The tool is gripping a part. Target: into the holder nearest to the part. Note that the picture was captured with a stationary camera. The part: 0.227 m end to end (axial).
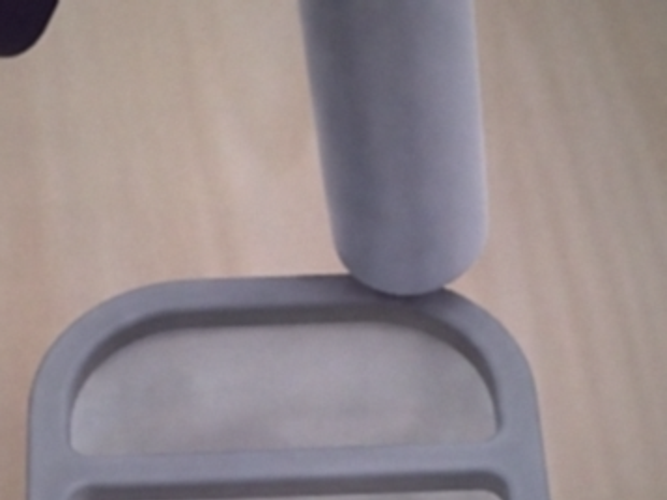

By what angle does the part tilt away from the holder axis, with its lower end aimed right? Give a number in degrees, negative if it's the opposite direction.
5

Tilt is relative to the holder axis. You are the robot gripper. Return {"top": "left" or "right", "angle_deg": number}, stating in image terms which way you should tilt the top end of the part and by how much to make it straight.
{"top": "right", "angle_deg": 5}

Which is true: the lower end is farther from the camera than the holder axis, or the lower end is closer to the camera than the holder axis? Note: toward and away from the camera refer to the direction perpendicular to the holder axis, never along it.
farther

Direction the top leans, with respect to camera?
Toward the camera.

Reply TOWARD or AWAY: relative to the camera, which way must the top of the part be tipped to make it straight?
AWAY

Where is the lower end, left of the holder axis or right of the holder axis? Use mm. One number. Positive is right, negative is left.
19.7

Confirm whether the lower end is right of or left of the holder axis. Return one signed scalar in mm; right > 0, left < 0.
19.7

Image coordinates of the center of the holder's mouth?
[280, 373]

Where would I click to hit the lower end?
[410, 235]

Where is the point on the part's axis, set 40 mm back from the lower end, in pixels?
[393, 72]

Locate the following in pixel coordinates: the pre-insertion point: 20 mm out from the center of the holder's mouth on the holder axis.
[279, 288]

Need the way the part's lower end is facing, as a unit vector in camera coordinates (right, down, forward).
[0.13, 0.56, 0.82]

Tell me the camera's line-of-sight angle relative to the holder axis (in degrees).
39 degrees

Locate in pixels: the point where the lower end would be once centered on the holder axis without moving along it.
[280, 352]

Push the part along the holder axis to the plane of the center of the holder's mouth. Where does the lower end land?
[409, 256]

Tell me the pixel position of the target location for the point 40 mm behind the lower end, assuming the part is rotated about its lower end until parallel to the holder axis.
[418, 54]
